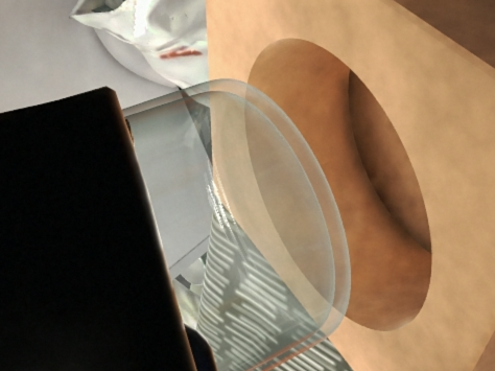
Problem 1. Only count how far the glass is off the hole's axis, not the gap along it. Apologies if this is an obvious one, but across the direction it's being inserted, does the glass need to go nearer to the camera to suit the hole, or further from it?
nearer

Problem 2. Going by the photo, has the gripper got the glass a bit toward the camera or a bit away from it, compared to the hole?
A bit away from the camera, 10.7 mm.

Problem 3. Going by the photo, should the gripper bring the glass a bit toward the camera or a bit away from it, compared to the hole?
A bit toward the camera, 10.7 mm.
